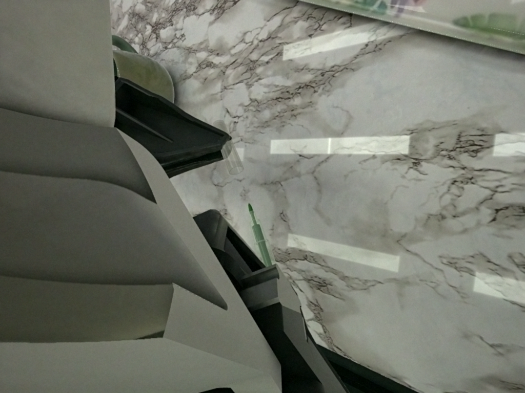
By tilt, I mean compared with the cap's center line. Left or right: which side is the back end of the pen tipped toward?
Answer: Left

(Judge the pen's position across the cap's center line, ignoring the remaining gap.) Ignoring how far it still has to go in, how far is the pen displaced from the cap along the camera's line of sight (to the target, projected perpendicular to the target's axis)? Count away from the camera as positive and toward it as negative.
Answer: +6.5 mm

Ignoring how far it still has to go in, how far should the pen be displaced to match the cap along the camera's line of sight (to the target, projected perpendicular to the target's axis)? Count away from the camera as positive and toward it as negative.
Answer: -6.5 mm
